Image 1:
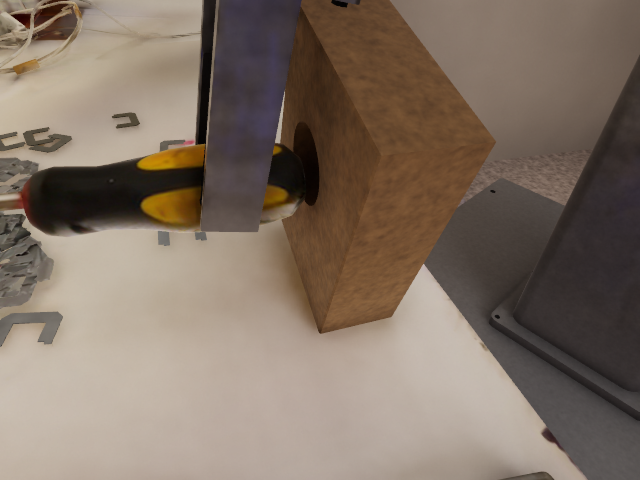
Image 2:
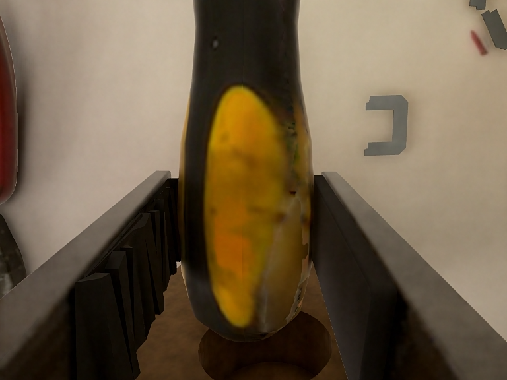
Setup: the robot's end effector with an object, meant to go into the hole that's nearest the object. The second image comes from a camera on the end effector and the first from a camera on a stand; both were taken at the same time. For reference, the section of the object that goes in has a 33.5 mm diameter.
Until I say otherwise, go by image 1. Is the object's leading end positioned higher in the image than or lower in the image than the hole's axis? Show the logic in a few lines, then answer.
Leading end at [302, 178], hole at [305, 164]
Gap along the axis ≈ 2.4 mm
Pushed straight in, it lands at [308, 178]
Its miss has a component of 14.2 px toward the bottom of the picture
Scale that way ≈ 2.49 px/mm
Offset = 14.2 / 2.49 = 5.7 mm
So: Lower
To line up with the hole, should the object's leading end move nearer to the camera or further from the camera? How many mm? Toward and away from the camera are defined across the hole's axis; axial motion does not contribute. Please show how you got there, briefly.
Image 1: leading end at [302, 178], hole at [305, 164]
Image 2: leading end at [246, 325], hole at [264, 340]
Let g be the gap along the axis, d the offset away from image 1's camera, and s the offset downward in image 1
s ≈ 5.7 mm
In image 1 it looks 1.7 mm out along the axis: 0.96 g + 0.28 d = 1.7
In image 2 it looks -4.8 mm across the axis (right is positive): 0.85 d - 0.52 s = -4.8
Solving: g = 2.4 mm, d = -2.2 mm
So: Further, 2.2 mm
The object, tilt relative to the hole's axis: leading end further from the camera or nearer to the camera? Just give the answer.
Nearer
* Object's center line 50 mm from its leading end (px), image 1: [173, 191]
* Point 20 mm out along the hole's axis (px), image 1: [257, 170]
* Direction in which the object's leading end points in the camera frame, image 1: [0.97, -0.13, 0.22]
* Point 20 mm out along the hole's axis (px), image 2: [259, 268]
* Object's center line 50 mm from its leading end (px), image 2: [248, 138]
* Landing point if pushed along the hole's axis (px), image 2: [246, 333]
